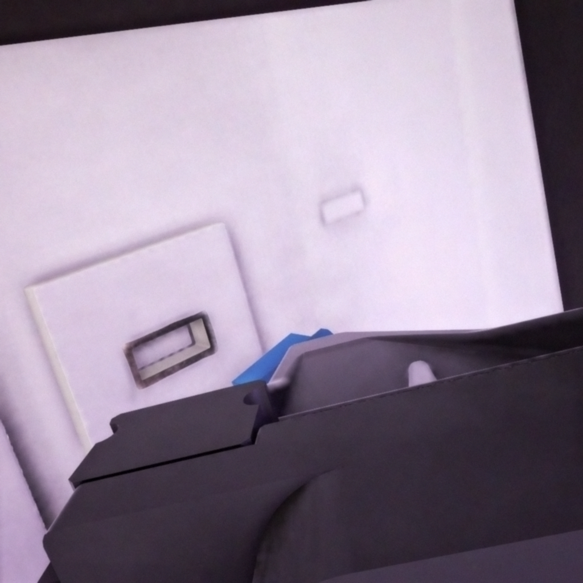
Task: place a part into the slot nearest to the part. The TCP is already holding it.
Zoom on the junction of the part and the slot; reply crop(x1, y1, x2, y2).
crop(70, 230, 330, 490)
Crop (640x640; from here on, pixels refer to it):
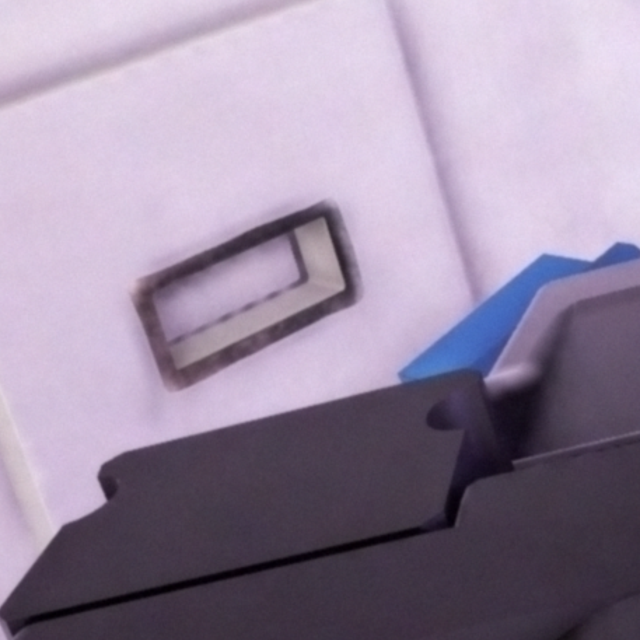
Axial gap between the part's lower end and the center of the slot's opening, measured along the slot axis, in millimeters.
26.9 mm
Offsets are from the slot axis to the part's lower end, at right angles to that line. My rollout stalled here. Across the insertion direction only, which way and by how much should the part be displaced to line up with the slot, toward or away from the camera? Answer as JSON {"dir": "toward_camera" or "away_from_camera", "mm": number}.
{"dir": "toward_camera", "mm": 9.5}
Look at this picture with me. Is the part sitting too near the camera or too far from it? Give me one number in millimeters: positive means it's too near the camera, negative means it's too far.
-9.5 mm
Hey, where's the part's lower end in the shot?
[487, 341]
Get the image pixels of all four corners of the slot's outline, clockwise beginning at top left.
[149, 293], [326, 213], [351, 289], [177, 374]
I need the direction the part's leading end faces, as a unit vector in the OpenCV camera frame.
[-0.61, -0.05, 0.79]
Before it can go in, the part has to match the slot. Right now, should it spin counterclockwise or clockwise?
clockwise
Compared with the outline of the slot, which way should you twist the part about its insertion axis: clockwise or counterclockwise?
Twist it clockwise.
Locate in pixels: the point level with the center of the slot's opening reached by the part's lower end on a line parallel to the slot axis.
[336, 305]
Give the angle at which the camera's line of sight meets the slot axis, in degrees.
28°
